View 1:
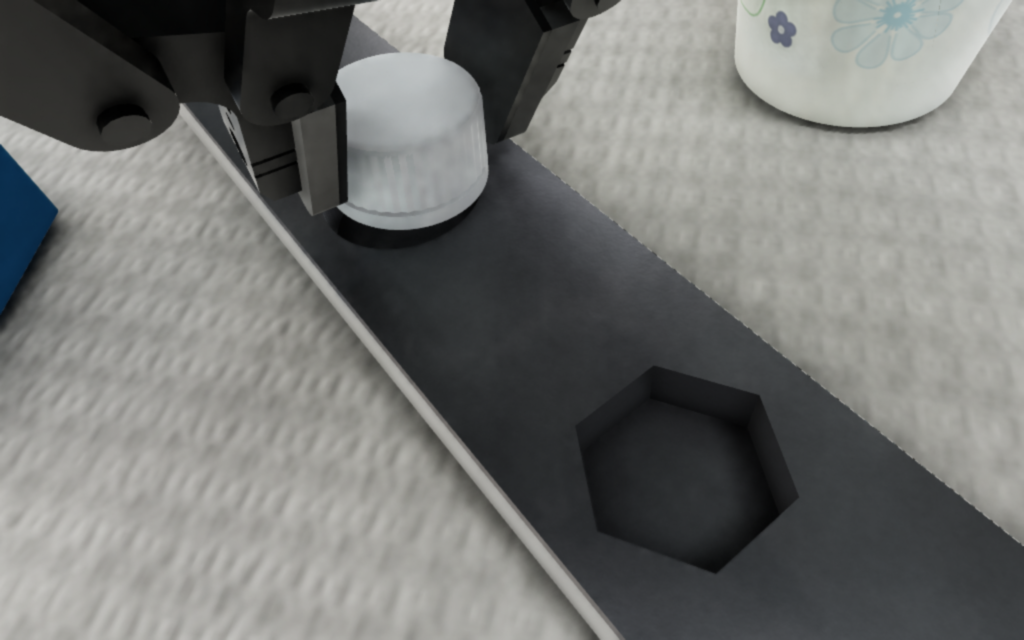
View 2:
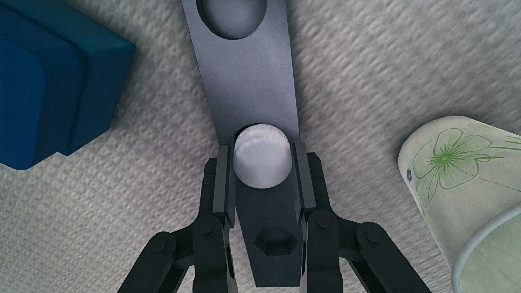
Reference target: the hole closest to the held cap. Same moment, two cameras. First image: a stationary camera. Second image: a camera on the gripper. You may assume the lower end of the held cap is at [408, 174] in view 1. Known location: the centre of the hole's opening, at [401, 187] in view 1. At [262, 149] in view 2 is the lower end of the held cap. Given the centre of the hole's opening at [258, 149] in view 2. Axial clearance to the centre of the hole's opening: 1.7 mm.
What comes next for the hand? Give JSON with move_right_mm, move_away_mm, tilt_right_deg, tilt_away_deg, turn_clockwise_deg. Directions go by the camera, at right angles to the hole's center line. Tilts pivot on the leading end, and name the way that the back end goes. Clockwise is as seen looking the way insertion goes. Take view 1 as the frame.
{"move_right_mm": -2.0, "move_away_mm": -1.2, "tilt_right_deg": -5, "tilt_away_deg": -1, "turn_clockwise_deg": 0}
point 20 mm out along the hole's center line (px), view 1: [376, 105]
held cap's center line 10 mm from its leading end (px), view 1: [401, 133]
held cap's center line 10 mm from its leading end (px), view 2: [262, 157]
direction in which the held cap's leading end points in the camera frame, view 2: [-0.01, -0.45, 0.89]
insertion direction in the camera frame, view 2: [0.08, -0.46, 0.89]
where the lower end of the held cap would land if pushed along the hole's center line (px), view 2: [262, 148]
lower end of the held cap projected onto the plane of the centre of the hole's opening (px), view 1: [410, 180]
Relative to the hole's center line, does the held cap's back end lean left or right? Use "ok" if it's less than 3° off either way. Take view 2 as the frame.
right
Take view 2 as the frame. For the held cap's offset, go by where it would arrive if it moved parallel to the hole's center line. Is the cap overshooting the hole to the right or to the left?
right
